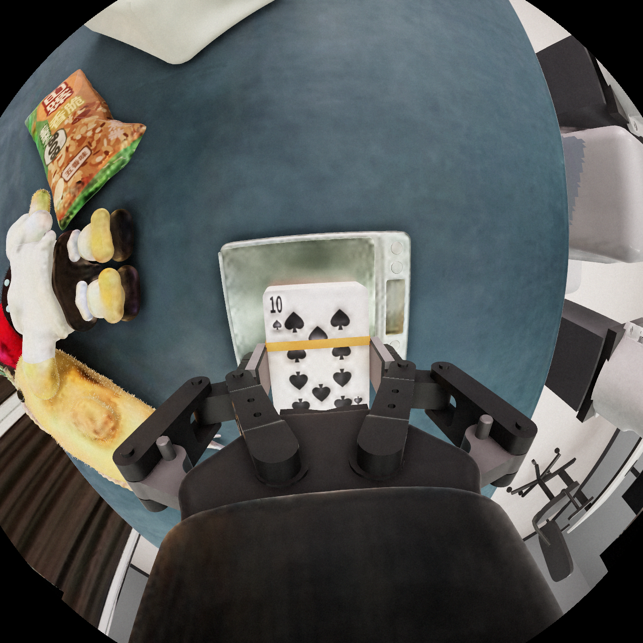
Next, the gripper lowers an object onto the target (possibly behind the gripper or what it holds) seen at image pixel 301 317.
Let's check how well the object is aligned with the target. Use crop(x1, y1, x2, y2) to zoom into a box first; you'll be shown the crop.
crop(120, 120, 480, 480)
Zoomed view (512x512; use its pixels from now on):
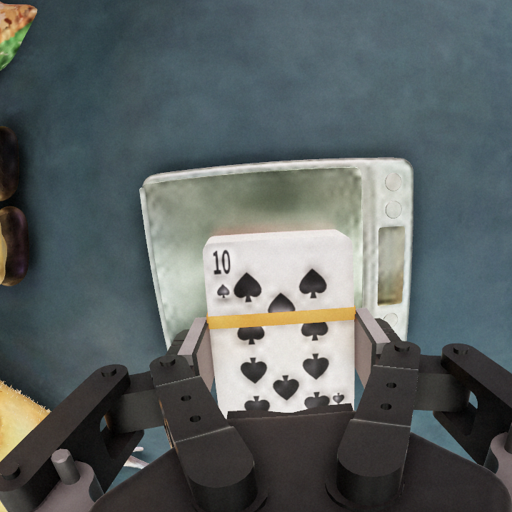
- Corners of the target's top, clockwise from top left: (139, 186), (362, 168), (361, 360), (173, 375)
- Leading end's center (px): (279, 331)

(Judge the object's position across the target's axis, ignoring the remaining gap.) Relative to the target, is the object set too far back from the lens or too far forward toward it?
Too far back from the lens, 18 mm.

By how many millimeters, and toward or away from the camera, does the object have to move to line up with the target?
18 mm toward the camera.
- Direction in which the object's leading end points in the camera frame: [-0.04, -0.16, 0.99]
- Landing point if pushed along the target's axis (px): (278, 315)
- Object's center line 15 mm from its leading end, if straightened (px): (281, 347)
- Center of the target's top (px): (258, 280)

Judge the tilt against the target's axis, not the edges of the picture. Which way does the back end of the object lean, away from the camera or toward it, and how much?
Toward the camera, 11 degrees.
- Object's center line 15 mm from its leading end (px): (280, 341)

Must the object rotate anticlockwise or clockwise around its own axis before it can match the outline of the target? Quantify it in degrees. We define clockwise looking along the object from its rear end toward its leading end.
Anticlockwise, 1°
